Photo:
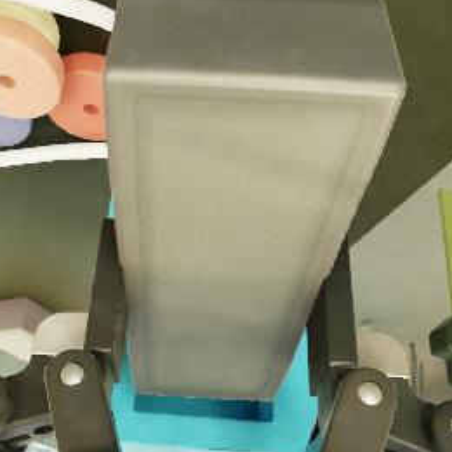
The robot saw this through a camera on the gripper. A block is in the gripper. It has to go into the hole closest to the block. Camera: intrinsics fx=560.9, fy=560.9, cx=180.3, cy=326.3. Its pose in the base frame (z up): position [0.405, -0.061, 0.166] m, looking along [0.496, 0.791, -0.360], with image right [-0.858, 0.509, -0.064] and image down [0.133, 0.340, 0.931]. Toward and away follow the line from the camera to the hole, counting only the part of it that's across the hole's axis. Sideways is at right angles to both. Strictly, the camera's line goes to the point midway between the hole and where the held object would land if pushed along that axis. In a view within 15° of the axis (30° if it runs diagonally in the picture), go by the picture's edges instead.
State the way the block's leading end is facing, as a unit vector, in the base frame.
[0.52, 0.84, 0.18]
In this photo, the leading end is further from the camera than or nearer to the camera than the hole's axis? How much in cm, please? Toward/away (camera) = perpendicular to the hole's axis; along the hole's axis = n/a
further, 0.27 cm
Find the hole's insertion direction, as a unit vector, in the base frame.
[0.59, 0.81, 0.00]
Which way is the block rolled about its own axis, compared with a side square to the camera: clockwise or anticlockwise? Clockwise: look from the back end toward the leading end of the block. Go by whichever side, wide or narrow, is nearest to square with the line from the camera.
anticlockwise
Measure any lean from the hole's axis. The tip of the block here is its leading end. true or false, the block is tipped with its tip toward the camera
true
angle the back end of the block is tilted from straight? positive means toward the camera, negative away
-8°
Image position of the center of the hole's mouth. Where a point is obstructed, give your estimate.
[205, 377]
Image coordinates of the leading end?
[204, 363]
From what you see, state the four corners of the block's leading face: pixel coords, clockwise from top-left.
[140, 325], [271, 332], [274, 403], [133, 395]
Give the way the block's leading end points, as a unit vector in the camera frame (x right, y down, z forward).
[-0.03, 0.52, 0.85]
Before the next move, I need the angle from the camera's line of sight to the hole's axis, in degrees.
18 degrees
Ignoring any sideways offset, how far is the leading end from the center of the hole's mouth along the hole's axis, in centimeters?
0.66 cm
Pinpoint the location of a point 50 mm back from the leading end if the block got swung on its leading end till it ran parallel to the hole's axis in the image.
[228, 311]
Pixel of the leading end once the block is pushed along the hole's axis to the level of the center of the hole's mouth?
[202, 368]
